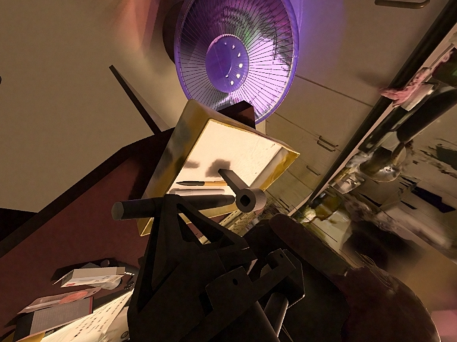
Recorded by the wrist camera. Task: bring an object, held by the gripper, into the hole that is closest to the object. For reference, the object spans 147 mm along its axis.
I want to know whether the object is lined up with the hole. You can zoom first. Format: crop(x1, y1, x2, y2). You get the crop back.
crop(180, 140, 280, 240)
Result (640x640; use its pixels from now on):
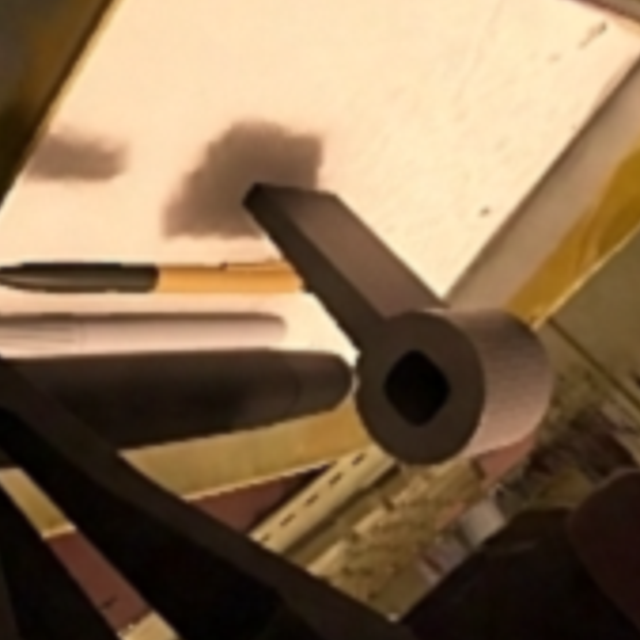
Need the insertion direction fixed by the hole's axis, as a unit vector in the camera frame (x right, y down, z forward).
[0.58, 0.07, 0.81]
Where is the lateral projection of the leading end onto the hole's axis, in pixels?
(350, 398)
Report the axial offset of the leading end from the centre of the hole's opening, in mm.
30 mm
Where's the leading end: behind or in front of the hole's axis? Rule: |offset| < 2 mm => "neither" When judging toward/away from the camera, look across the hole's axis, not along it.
behind
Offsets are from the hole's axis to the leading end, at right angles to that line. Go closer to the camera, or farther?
Closer.
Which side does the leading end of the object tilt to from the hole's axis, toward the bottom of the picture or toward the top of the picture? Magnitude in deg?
down, 1°
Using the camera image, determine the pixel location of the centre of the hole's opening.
(415, 388)
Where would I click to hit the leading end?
(336, 380)
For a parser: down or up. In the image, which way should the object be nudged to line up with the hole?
down
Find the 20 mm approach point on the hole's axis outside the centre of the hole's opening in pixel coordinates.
(373, 395)
